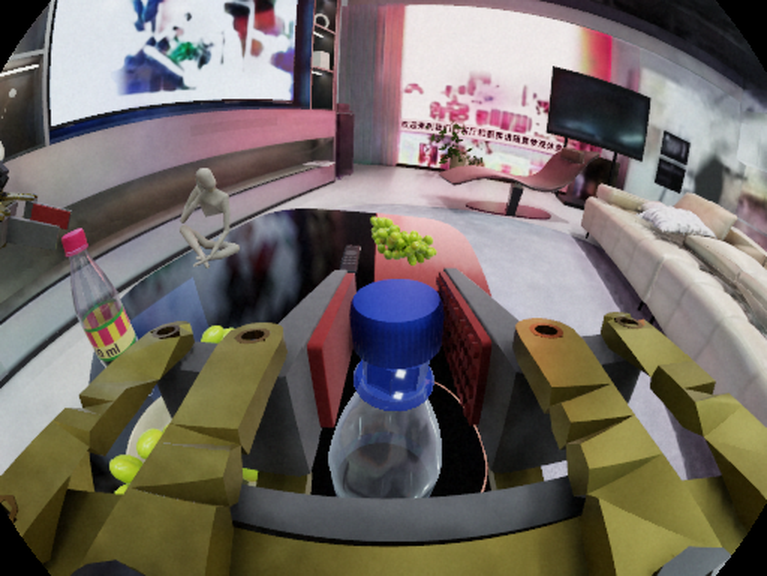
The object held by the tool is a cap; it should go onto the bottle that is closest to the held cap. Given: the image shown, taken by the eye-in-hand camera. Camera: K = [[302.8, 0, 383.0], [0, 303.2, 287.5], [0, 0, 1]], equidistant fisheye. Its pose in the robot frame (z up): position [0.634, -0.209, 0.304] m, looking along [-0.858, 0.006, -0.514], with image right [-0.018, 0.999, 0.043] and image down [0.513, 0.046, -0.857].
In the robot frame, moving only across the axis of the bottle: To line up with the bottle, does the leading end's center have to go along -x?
Yes
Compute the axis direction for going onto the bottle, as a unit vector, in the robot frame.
[0.00, 0.00, -1.00]
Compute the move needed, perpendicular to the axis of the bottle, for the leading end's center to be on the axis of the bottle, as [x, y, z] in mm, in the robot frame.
[-2.9, 0.4, 0.0]
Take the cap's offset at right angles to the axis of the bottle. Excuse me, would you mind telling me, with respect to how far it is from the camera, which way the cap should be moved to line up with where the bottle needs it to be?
Farther from the camera
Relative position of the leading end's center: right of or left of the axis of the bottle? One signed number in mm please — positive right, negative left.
-0.2
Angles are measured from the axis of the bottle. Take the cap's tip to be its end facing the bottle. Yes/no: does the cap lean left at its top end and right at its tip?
yes
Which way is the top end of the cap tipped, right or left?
It's tipped left.
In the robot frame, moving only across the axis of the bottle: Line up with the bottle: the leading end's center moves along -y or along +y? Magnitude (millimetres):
+y, 0.4 mm
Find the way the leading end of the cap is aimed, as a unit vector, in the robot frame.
[0.06, 0.08, -0.99]
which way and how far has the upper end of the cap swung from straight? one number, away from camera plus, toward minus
+3°
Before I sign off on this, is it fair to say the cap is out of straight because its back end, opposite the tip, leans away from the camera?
Yes
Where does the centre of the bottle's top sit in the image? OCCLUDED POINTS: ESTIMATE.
(396, 347)
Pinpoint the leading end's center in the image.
(397, 339)
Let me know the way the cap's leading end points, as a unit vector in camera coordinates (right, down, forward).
[0.04, 0.89, 0.46]
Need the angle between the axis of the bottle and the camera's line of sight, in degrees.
48°
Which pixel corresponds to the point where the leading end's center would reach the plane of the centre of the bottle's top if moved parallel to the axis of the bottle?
(395, 352)
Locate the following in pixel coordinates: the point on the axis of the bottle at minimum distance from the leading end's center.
(398, 333)
